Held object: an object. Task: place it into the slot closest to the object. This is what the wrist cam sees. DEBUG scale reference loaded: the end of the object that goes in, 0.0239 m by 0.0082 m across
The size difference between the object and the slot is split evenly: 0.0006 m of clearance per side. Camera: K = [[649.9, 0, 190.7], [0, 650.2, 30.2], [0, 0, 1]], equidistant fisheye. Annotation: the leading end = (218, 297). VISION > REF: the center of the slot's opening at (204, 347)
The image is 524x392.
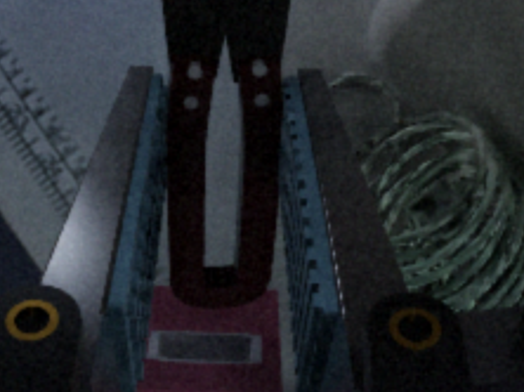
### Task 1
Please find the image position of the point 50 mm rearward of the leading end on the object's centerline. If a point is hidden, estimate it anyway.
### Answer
(223, 134)
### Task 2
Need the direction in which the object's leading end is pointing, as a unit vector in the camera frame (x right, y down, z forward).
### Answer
[0.00, 0.91, 0.42]
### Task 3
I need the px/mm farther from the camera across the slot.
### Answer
2.7
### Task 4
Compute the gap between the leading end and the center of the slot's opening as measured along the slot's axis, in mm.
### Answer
19.7 mm
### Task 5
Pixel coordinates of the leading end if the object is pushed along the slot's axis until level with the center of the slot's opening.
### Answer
(217, 347)
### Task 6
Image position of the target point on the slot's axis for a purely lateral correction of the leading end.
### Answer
(205, 297)
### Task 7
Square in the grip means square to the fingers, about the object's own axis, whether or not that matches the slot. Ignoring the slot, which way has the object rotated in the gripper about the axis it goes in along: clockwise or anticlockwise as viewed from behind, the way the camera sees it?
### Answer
anticlockwise
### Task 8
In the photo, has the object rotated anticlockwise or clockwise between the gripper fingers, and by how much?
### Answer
It has rotated 6° anticlockwise between the fingers.
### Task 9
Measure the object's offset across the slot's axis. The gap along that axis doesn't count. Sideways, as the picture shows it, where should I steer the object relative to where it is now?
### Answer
Further left
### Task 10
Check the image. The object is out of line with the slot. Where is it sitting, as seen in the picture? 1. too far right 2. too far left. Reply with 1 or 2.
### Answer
1
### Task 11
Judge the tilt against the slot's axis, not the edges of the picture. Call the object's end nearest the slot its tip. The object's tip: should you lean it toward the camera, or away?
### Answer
toward
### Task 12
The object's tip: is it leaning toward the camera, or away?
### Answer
away
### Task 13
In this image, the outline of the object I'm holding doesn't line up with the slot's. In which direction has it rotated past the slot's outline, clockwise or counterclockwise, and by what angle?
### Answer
Counterclockwise, 7°.
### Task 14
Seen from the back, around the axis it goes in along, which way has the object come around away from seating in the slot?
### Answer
Counterclockwise
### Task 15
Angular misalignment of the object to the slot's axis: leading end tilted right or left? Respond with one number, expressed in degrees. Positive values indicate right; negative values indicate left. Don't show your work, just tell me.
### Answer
0
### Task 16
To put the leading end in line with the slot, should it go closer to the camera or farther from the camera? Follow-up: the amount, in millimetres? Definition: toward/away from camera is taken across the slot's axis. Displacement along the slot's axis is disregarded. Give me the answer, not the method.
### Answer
farther, 0.1 mm
